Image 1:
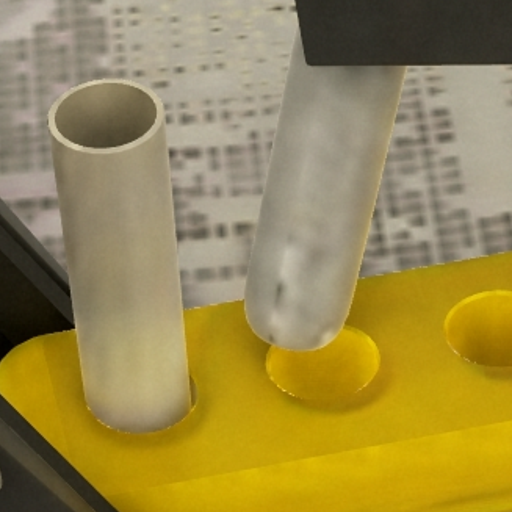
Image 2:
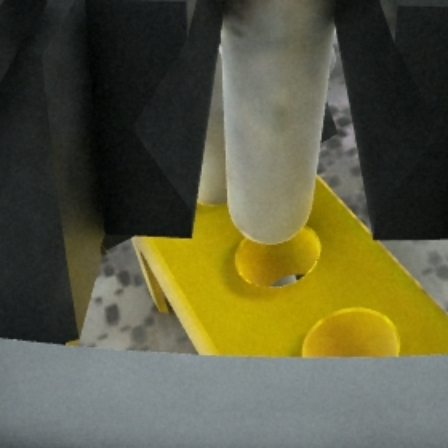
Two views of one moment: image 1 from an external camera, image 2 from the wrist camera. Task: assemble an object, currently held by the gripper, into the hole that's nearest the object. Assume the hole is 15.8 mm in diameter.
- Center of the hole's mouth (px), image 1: [322, 360]
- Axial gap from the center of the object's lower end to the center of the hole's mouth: 5.1 mm

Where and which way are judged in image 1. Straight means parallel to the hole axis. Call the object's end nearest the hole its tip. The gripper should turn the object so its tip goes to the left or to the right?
So the tip goes to the right.

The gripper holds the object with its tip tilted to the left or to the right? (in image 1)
The tip is tilted to the left.

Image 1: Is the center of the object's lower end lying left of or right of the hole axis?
Left
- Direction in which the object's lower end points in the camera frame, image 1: [-0.18, 0.85, 0.50]
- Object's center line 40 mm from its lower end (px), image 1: [340, 97]
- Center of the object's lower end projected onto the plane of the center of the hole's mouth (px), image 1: [291, 358]

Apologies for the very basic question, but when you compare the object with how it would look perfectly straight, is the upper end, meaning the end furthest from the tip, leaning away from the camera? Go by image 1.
Yes

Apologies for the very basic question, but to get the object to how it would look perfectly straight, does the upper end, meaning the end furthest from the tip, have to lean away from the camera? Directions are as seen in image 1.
No
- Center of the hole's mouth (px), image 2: [277, 253]
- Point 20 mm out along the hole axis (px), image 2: [253, 183]
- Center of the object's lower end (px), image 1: [289, 333]
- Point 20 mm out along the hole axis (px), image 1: [317, 259]
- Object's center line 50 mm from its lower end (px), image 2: [277, 34]
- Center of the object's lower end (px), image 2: [269, 218]

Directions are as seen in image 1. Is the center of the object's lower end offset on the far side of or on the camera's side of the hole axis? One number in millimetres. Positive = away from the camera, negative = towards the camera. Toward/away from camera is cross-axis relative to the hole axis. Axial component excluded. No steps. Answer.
0.9

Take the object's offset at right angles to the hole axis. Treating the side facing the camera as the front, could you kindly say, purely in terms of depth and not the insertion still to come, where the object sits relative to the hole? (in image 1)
Behind it
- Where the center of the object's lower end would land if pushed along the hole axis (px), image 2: [274, 235]

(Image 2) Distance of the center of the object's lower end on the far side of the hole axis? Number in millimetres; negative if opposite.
4.7

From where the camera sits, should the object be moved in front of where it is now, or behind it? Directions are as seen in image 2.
in front
